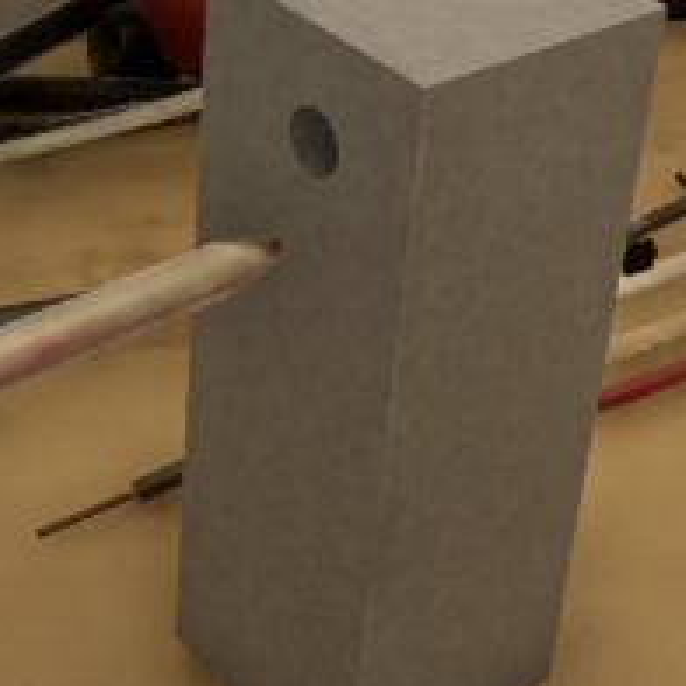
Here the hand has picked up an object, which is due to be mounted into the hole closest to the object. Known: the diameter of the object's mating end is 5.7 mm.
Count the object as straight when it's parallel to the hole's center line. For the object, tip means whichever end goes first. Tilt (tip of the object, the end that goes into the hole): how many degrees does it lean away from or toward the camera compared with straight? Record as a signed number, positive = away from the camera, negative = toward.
5.7°
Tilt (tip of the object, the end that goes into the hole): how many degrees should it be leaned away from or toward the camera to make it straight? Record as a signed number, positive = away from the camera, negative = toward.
-5.7°
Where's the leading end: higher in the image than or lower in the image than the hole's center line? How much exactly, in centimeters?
0.94 cm lower
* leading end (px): x=276, y=246
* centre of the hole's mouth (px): x=314, y=141
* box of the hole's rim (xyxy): [290, 104, 339, 178]
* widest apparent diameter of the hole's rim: 76 px
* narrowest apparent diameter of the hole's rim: 44 px
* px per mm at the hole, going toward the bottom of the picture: 9.0
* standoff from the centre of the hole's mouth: 0.79 cm
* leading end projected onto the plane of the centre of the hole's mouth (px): x=332, y=225
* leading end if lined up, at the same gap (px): x=257, y=161
